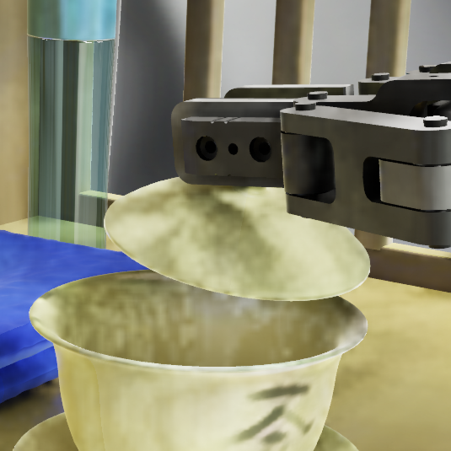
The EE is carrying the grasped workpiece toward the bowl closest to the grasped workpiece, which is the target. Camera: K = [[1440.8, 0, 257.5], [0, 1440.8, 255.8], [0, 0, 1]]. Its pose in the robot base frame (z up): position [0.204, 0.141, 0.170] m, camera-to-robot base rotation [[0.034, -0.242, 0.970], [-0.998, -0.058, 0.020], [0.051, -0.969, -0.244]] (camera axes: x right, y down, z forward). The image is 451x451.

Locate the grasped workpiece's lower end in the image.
x=237, y=241

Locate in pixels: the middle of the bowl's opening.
x=198, y=315

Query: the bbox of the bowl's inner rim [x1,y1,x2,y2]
[42, 274, 354, 365]

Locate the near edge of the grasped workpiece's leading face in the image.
x=234, y=296

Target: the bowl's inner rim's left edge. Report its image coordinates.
x=40, y=307

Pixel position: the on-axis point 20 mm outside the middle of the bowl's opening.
x=201, y=242

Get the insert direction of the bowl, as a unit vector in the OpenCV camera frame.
[-0.05, 0.97, 0.24]

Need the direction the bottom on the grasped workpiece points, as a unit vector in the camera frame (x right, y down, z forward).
[-0.19, 0.91, 0.38]

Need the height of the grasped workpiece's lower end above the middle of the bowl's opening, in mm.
16 mm

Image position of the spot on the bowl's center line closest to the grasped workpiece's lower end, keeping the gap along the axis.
x=200, y=257

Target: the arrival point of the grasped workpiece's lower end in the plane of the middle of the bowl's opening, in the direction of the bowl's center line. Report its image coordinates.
x=235, y=297

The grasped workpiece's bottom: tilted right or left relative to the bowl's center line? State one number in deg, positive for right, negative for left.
-8

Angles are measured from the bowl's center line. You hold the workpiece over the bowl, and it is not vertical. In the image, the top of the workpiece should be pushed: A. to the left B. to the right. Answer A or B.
A

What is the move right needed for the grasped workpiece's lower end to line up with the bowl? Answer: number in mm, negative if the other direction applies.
-10

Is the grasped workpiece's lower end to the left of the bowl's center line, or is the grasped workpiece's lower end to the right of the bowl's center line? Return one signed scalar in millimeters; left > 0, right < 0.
-10

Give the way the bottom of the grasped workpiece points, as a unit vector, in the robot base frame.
[0.14, 0.14, -0.98]

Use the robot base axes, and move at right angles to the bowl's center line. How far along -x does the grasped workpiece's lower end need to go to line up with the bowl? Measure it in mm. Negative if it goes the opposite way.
20

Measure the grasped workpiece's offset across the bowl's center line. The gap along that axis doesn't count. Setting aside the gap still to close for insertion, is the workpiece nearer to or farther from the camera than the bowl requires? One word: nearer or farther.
farther

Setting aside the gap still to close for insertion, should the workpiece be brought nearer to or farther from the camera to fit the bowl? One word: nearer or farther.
nearer

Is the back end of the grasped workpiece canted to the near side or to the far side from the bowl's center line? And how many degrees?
near side, 9°
